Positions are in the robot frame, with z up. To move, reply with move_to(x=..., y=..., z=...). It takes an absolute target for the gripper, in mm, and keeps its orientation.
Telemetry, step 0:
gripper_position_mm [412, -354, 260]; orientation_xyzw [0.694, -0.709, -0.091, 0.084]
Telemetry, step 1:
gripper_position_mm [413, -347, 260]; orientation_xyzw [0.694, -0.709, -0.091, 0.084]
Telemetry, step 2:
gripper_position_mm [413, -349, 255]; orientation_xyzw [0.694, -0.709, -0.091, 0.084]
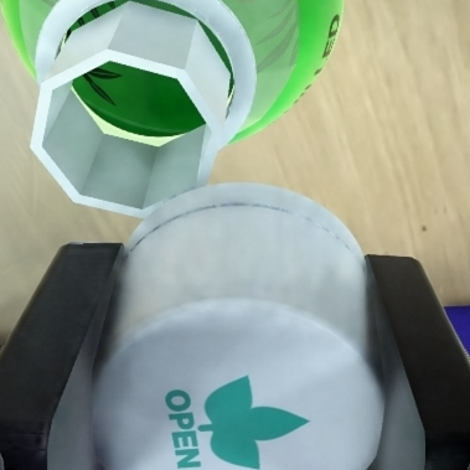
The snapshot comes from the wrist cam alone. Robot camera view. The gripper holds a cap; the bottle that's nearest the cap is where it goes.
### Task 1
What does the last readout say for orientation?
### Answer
[0.694, -0.709, -0.091, 0.084]

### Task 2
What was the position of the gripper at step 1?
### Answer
[413, -347, 260]

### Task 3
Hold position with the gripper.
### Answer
move_to(x=413, y=-349, z=255)
